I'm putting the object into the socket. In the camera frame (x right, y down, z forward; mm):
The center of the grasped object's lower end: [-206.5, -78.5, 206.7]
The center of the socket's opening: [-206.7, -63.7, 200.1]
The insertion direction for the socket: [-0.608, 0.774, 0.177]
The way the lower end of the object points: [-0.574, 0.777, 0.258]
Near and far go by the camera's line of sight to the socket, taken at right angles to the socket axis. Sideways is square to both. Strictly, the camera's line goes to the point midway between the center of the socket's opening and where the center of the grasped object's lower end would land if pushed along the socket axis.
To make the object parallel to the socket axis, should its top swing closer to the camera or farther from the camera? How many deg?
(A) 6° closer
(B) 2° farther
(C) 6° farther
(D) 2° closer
B
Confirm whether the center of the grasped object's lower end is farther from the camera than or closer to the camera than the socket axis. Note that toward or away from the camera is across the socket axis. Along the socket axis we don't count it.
farther
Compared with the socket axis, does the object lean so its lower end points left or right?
right
